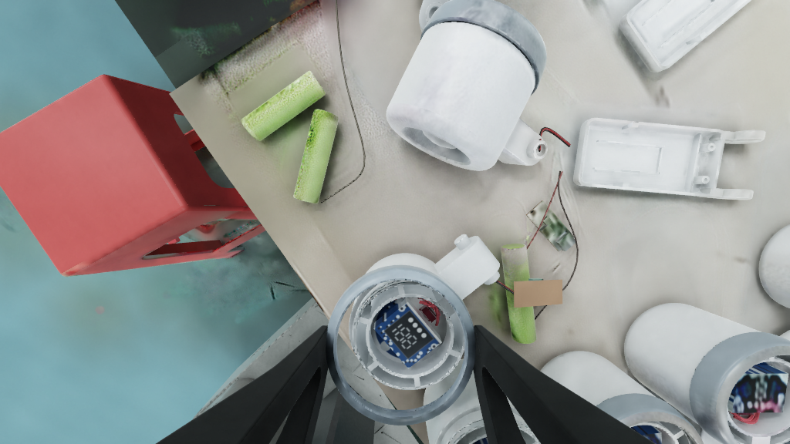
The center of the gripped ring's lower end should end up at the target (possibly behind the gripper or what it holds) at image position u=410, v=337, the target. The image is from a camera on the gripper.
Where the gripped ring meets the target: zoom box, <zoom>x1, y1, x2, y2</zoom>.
<zoom>250, 184, 510, 444</zoom>
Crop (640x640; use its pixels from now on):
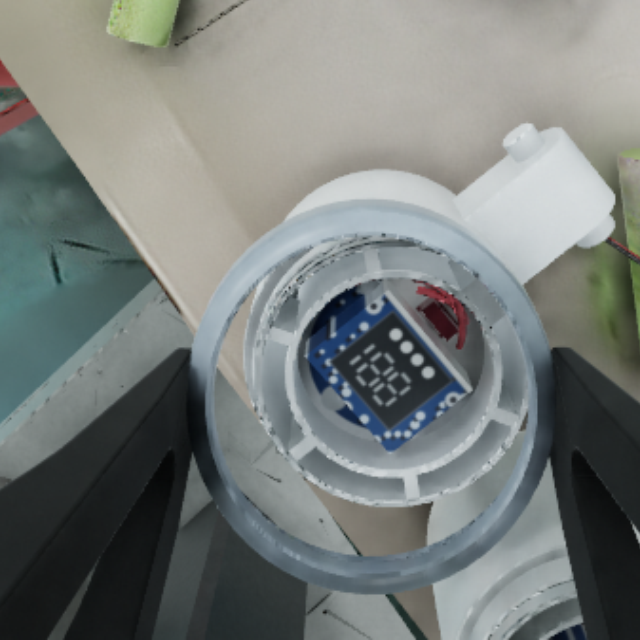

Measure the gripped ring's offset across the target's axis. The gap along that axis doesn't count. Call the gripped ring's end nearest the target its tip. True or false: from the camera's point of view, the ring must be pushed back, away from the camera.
True

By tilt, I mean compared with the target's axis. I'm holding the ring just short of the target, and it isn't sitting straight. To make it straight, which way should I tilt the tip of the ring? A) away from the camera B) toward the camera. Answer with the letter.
B

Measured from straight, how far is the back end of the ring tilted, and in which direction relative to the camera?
11.5°, toward the camera

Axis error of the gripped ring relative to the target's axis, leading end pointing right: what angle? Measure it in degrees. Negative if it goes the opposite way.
0.3

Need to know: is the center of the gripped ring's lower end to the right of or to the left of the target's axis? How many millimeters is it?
Left, 4.2 mm

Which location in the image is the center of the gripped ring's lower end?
(370, 376)

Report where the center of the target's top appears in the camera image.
(394, 377)

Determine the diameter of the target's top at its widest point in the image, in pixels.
281 px

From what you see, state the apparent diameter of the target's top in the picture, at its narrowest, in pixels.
266 px

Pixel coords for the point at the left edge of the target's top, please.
(253, 394)

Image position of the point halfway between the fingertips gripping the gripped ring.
(370, 378)

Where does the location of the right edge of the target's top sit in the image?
(534, 361)

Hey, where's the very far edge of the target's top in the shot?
(408, 509)

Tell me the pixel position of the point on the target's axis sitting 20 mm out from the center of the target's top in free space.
(403, 444)

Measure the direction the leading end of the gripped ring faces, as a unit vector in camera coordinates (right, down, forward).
[0.01, 0.11, 0.99]

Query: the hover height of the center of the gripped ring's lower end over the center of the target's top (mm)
8.8 mm
